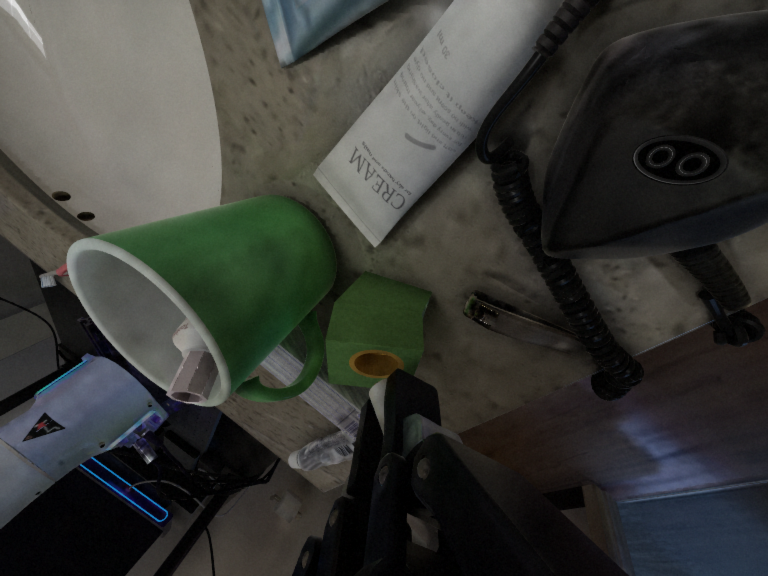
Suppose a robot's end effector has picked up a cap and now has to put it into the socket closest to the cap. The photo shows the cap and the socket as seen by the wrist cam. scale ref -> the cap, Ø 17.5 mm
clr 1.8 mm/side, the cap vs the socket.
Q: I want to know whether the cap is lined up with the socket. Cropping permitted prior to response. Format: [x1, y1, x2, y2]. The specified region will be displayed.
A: [330, 310, 450, 430]
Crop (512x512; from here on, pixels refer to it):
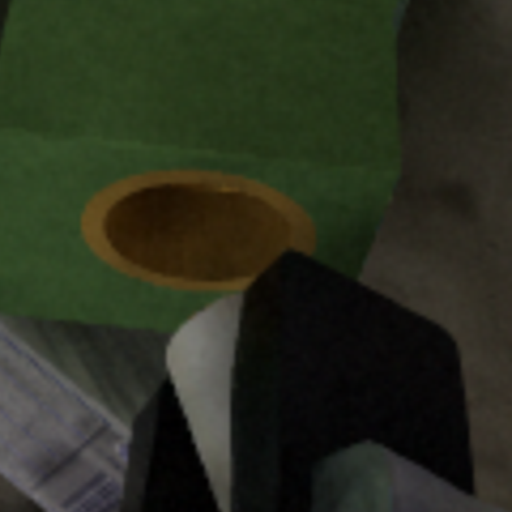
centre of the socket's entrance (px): (198, 234)
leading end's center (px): (243, 331)
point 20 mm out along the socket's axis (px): (181, 419)
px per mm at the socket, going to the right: 9.1
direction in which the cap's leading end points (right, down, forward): [-0.29, -0.64, 0.71]
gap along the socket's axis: 9.7 mm
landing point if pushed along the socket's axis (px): (248, 246)

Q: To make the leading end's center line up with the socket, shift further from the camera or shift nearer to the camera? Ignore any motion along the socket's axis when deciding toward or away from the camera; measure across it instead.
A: nearer

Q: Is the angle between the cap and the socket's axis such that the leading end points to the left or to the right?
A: left

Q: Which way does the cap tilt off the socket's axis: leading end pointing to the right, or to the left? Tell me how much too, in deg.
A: left, 20°

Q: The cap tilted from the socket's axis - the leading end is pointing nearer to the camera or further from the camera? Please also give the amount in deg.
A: further, 4°

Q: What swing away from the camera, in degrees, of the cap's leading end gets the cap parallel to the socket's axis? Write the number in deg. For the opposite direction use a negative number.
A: -4
